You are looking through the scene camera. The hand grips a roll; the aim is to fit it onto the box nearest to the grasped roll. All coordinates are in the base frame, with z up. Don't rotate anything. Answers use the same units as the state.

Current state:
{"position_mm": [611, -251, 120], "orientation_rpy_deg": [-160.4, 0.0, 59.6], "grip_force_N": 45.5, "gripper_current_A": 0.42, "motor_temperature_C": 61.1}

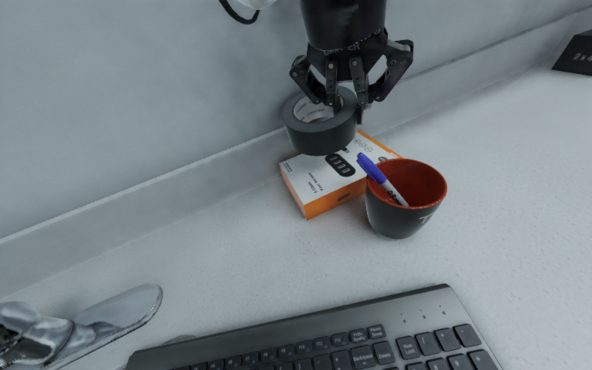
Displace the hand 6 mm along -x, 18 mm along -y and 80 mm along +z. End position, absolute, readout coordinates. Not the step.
[605, -269, 200]
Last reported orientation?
[-160.4, 0.0, 59.6]
